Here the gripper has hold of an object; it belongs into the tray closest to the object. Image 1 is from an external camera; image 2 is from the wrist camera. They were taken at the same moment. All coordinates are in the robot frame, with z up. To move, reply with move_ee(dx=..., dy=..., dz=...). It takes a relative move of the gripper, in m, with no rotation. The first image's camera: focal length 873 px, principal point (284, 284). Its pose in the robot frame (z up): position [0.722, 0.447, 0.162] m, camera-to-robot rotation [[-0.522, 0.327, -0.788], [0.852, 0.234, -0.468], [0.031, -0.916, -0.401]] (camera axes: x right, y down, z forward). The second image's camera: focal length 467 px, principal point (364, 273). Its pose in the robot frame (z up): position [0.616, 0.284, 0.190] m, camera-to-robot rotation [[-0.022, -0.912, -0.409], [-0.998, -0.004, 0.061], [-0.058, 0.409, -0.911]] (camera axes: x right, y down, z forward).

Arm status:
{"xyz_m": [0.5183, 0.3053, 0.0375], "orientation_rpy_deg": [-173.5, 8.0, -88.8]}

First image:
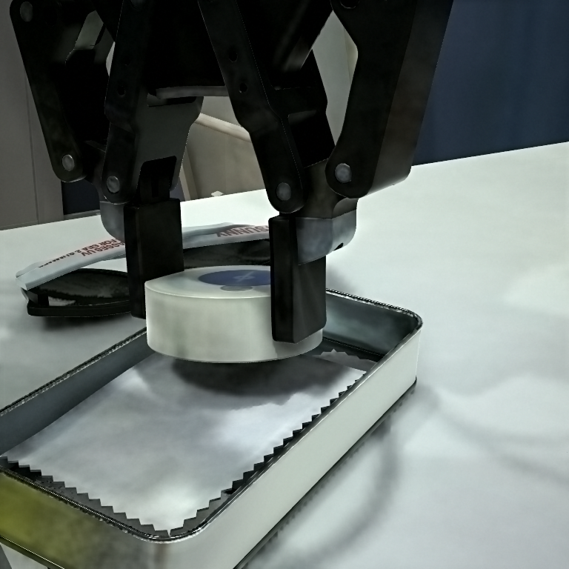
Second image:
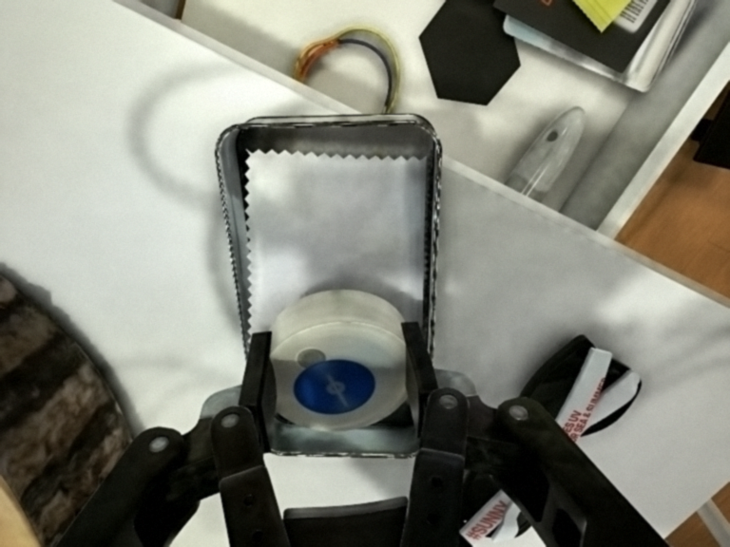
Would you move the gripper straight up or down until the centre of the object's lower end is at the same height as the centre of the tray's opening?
move_ee(dx=0.0000, dy=0.0000, dz=-0.0064)
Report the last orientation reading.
[-173.5, 8.0, -88.8]
